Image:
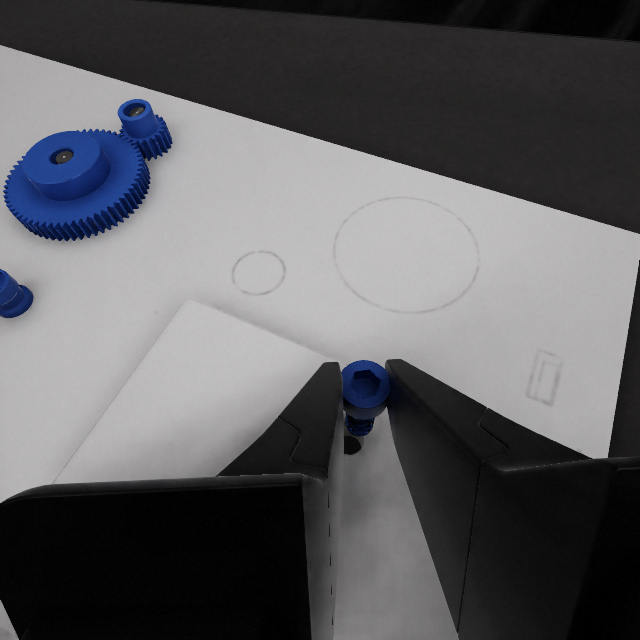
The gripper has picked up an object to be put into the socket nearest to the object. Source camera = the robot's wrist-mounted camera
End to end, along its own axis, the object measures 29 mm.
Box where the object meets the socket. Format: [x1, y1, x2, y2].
[290, 360, 410, 480]
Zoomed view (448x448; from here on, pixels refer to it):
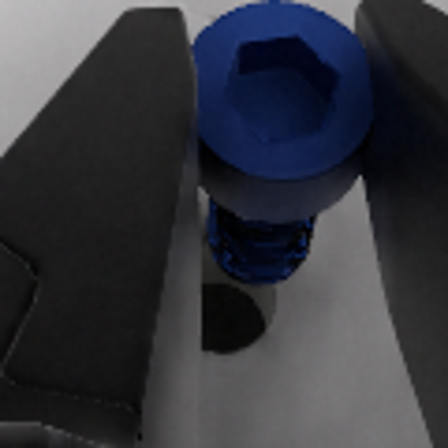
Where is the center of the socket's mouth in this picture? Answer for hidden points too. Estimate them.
[220, 296]
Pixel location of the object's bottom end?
[258, 234]
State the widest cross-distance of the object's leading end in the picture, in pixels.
106
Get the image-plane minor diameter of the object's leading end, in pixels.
99
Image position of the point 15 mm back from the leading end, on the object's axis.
[268, 163]
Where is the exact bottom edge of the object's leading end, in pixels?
[260, 286]
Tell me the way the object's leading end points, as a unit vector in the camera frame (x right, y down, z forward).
[0.03, 0.55, 0.84]
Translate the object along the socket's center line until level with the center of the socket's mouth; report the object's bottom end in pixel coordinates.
[255, 252]
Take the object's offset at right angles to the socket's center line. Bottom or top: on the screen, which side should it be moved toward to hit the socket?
bottom
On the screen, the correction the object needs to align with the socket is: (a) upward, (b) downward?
(b) downward
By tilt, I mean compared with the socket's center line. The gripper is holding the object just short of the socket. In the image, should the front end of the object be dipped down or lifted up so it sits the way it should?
up
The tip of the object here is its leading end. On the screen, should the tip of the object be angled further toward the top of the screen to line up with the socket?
Yes
